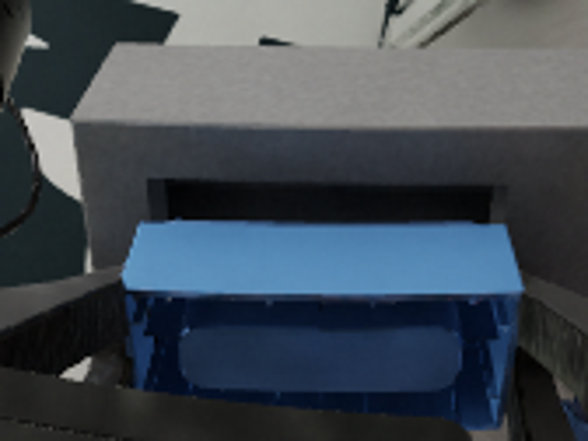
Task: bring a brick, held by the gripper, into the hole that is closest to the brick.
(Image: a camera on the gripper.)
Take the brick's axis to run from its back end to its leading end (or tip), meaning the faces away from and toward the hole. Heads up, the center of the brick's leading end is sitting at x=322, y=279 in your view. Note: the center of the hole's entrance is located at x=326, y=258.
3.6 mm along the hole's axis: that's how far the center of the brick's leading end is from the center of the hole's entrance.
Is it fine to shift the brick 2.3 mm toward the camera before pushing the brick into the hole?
Yes. It's already straight, so go ahead.

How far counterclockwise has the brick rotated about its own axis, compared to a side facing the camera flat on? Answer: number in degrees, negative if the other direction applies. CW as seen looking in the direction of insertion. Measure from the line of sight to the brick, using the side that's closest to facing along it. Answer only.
1

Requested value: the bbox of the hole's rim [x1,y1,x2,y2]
[145, 177, 509, 326]

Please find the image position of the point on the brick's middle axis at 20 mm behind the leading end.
x=320, y=351

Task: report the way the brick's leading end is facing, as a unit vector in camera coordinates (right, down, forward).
[0.06, -0.33, 0.94]

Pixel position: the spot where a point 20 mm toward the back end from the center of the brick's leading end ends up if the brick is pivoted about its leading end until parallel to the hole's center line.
x=318, y=352

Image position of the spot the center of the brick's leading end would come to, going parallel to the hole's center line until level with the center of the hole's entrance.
x=323, y=268

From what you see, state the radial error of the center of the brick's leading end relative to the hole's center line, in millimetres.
2.3 mm
